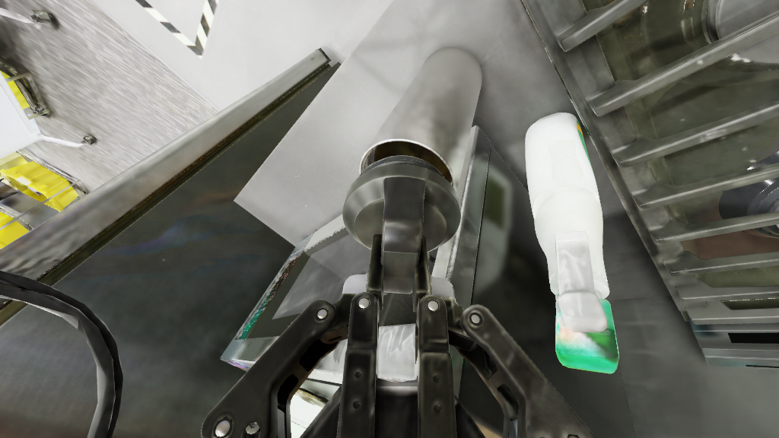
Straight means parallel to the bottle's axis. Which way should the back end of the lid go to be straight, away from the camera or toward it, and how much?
Away from the camera, 4 degrees.
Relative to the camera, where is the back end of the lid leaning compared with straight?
Toward the camera
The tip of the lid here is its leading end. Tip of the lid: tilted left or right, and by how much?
Left by 14°
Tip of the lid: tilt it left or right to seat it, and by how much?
Right by 14°
